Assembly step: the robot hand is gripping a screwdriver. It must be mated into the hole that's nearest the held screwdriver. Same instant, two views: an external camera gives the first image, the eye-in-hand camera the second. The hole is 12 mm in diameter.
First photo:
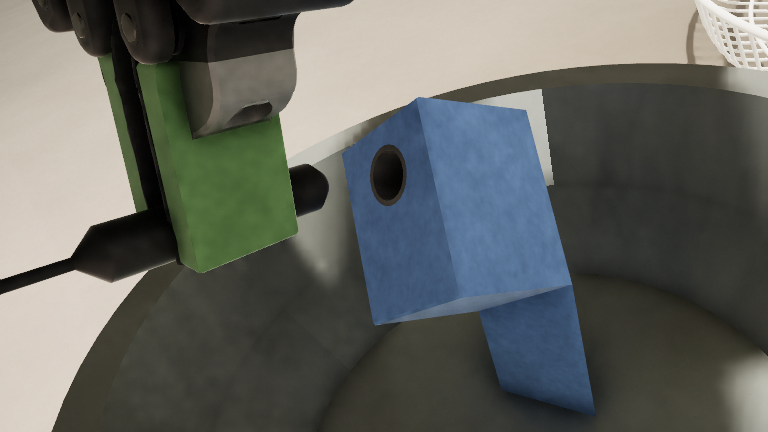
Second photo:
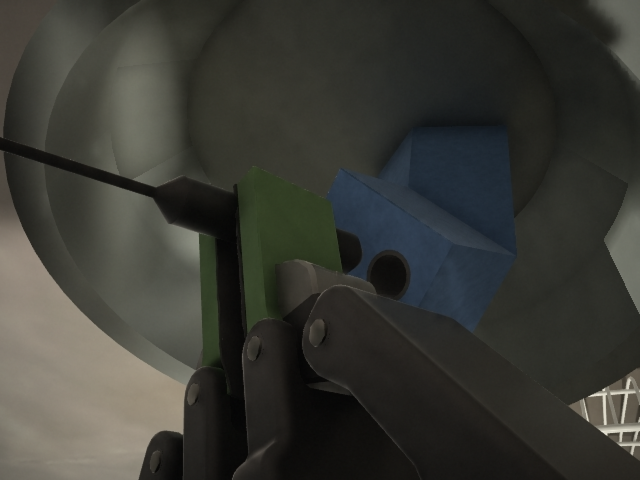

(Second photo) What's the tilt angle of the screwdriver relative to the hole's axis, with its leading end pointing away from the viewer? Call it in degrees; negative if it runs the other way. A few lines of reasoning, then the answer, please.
Leading end at [355, 256]
50 mm back along its center line: [176, 199]
If it were straight, that would be at [200, 234]
The difference has a component of 36.7 px away from the viewer
At about 2.99 px/mm, that's 36.7 / 2.99 = 12.3 mm
Its back end leans asin(12.3 / 50) = 14° that way, so its leading end points toward the viewer
Answer: -14

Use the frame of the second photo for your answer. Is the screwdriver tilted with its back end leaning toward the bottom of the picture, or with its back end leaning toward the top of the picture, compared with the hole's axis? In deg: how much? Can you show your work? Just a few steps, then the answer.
Leading end at [355, 256]
50 mm back along its center line: [176, 199]
If it were straight, that would be at [200, 234]
The difference has a component of 33.1 px toward the top of the picture
At about 4.83 px/mm, that's 33.1 / 4.83 = 6.9 mm
Its back end leans asin(6.9 / 50) = 8° that way, so its leading end points toward the bottom of the picture
Answer: Up, 8°
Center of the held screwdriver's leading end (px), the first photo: [320, 183]
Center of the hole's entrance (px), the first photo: [387, 175]
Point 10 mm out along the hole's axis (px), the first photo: [352, 174]
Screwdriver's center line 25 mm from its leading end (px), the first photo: [223, 215]
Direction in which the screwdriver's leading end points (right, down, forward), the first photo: [0.73, -0.29, 0.62]
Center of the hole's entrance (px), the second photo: [388, 276]
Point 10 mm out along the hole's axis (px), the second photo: [365, 273]
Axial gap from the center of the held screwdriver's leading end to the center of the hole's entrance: 16.3 mm
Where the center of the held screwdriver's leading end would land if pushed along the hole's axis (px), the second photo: [392, 262]
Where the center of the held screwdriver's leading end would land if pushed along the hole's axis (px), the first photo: [379, 184]

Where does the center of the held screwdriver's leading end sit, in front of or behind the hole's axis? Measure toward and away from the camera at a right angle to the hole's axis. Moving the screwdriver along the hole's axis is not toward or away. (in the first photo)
Behind
